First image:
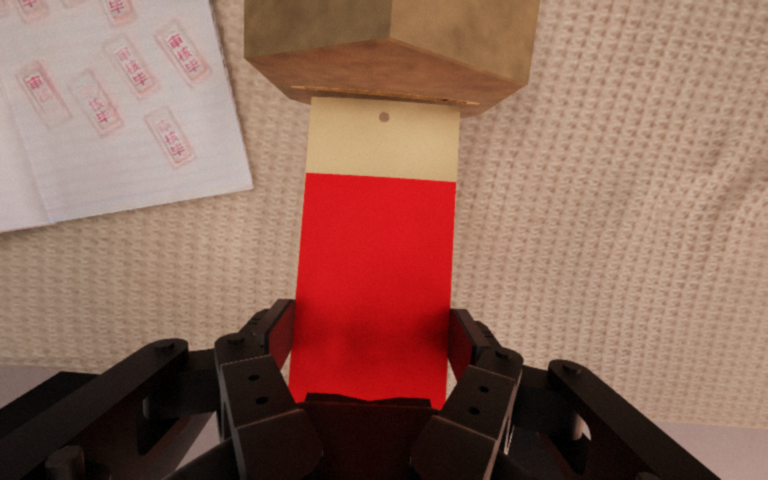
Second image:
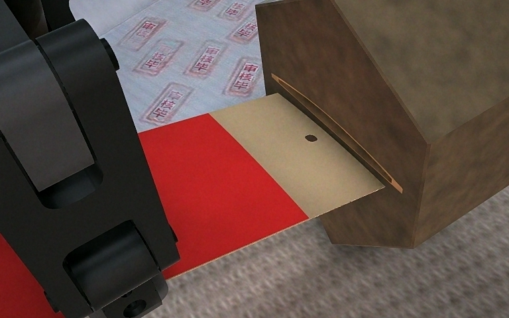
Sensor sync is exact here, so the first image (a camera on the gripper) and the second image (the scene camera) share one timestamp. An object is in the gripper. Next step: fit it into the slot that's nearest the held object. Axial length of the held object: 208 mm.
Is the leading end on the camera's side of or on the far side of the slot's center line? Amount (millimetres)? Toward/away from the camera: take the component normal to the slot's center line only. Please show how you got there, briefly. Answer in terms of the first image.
The first image: leading end at (386, 100), slot at (385, 94)
The second image: leading end at (327, 134), slot at (329, 122)
Let g be the gap along the axis, d the offset away from the first image's camera, and s the offset to the right in the first image
s ≈ 0.5 mm
In the first image it looks 2.8 mm out along the axis: 0.97 g + 0.23 d = 2.8
In the second image it looks 3.9 mm across the axis (down is positive): 0.63 d + 0.77 s = 3.9
Solving: g = 1.6 mm, d = 5.6 mm
Answer: 5.6 mm to the far side
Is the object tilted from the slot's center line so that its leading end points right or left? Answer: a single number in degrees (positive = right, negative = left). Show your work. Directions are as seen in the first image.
Leading end at (386, 100)
50 mm back along its center line: (379, 206)
If it were straight, that would be at (377, 207)
The difference has a component of 1.4 px right
At about 2.12 px/mm, that's 1.4 / 2.12 = 0.7 mm
Its tail end leans asin(0.7 / 50) = 1° that way, so its leading end points left
Answer: -1
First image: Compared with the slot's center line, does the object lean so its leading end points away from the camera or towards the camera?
Away
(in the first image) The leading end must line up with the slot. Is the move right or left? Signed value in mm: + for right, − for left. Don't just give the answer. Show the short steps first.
Leading end at (386, 100), slot at (385, 94)
Gap along the axis ≈ 1.6 mm
Pushed straight in, it lands at (386, 97)
Its miss has a component of 1.2 px right
Scale that way ≈ 2.19 px/mm
Offset = 1.2 / 2.19 = 0.5 mm
Answer: -0.5
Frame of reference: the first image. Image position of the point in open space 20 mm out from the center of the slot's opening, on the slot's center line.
(382, 140)
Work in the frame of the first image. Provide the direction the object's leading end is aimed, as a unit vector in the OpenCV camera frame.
[0.06, -1.00, 0.07]
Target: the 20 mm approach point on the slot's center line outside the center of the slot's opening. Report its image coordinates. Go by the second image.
(289, 144)
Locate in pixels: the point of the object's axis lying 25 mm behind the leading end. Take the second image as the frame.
(278, 151)
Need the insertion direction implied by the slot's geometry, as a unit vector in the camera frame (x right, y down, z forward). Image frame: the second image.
[0.84, -0.46, 0.30]
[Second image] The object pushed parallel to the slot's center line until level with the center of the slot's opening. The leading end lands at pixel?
(330, 132)
